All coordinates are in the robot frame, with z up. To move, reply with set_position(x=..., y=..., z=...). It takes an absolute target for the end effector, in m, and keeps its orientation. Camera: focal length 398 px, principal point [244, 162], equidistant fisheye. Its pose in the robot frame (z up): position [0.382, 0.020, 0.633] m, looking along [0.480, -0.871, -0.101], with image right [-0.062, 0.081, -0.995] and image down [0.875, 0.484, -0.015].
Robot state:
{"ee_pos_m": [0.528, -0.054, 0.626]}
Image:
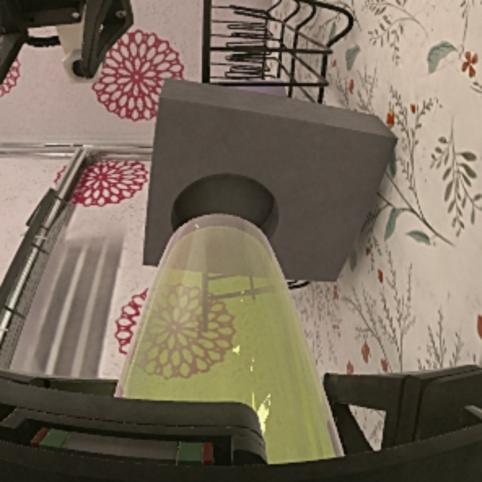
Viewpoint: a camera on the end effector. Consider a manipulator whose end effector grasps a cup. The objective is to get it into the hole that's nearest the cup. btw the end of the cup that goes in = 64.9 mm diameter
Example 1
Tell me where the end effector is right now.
[0.528, -0.054, 0.626]

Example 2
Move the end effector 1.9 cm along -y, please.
set_position(x=0.528, y=-0.073, z=0.626)
